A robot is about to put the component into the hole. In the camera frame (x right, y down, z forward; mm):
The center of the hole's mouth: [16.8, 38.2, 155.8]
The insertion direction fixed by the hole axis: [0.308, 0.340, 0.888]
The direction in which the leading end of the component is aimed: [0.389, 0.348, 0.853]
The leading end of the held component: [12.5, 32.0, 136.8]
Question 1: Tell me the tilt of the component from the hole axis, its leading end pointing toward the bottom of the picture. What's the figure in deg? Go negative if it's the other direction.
1
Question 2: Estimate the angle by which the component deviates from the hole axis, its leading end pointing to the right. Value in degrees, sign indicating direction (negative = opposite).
5
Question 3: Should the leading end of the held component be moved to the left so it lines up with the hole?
yes
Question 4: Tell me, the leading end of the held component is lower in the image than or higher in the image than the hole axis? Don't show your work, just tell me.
lower
